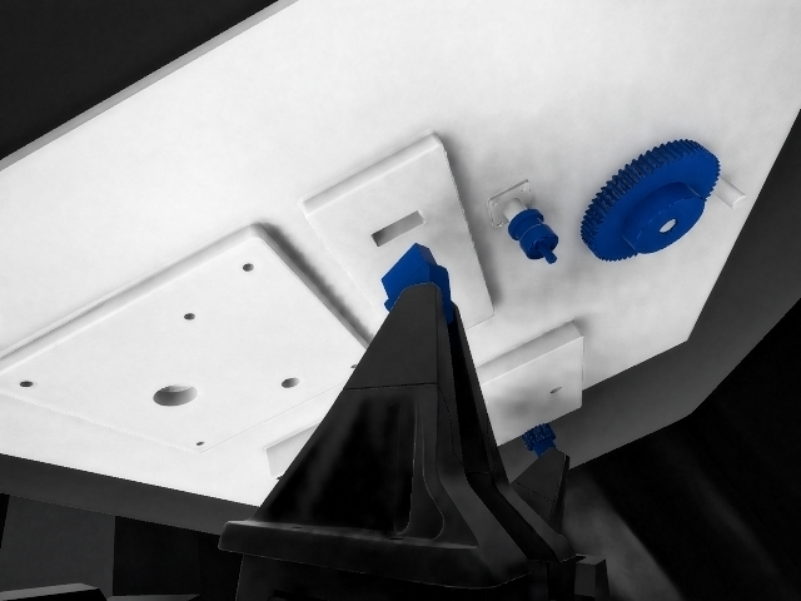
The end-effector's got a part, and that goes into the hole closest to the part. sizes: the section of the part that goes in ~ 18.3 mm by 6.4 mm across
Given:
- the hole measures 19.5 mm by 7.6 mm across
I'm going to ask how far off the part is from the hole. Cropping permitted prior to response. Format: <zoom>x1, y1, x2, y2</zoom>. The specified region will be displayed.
<zoom>300, 190, 430, 320</zoom>
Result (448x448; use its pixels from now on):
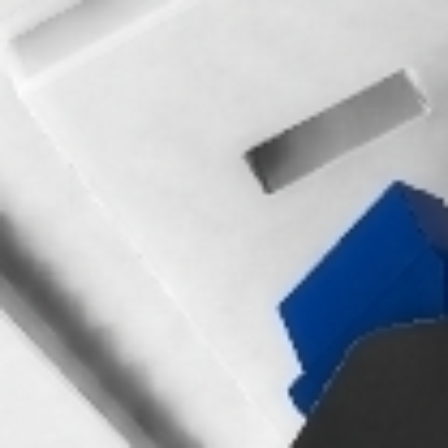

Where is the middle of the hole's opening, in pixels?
(338, 132)

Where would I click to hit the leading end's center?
(358, 253)

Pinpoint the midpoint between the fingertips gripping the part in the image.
(435, 357)

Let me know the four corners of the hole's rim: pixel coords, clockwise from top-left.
(242, 153), (411, 65), (431, 112), (268, 196)

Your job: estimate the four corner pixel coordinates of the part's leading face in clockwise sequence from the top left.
(395, 179), (443, 198), (324, 322), (276, 307)

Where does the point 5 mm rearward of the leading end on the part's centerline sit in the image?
(375, 292)

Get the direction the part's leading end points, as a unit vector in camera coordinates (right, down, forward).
[-0.32, -0.76, 0.56]

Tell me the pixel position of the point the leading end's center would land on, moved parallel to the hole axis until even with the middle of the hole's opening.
(296, 124)

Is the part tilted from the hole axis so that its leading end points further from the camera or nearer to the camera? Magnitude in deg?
nearer, 1°

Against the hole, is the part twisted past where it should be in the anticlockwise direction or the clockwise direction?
anticlockwise

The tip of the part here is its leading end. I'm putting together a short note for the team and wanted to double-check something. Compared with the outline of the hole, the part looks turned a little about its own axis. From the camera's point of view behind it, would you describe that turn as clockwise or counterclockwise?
Counterclockwise

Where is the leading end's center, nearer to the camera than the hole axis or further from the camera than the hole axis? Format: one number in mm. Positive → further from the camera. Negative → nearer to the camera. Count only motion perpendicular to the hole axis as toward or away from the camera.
-3.9

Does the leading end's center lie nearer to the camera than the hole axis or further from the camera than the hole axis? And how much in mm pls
nearer, 3.9 mm

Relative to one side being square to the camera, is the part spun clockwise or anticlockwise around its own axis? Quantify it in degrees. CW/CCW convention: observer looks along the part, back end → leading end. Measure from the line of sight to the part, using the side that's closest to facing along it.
anticlockwise, 33°

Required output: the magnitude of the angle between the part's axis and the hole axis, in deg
1°
